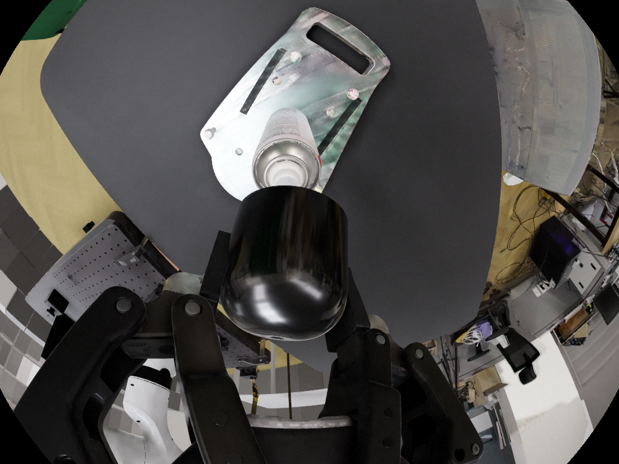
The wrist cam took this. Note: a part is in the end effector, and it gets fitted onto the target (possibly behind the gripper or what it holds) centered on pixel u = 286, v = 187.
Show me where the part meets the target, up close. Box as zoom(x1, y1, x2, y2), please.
zoom(190, 140, 420, 370)
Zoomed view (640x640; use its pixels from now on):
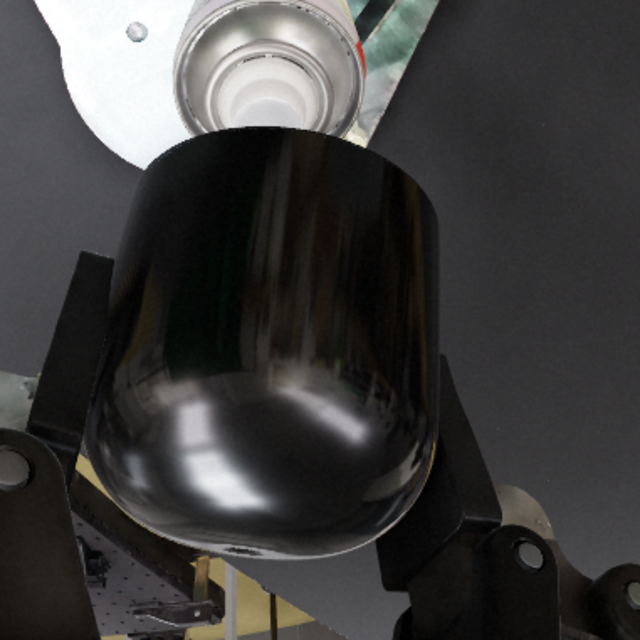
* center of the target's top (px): (267, 130)
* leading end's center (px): (284, 233)
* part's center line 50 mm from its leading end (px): (245, 532)
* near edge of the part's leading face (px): (276, 124)
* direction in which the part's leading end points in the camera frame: [0.07, -0.83, 0.55]
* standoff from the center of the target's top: 44.6 mm
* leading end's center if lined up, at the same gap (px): (267, 250)
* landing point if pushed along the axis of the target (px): (280, 116)
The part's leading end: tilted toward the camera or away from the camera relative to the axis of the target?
toward
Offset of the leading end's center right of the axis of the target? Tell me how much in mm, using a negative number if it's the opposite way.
3.0
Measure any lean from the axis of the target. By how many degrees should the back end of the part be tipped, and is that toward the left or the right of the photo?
8°, toward the right.
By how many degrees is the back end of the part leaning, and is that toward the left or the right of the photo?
8°, toward the left.
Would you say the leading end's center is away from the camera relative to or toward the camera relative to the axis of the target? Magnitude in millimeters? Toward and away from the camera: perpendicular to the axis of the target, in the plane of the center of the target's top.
toward, 3.6 mm
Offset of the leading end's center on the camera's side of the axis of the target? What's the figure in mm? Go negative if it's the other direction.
3.6
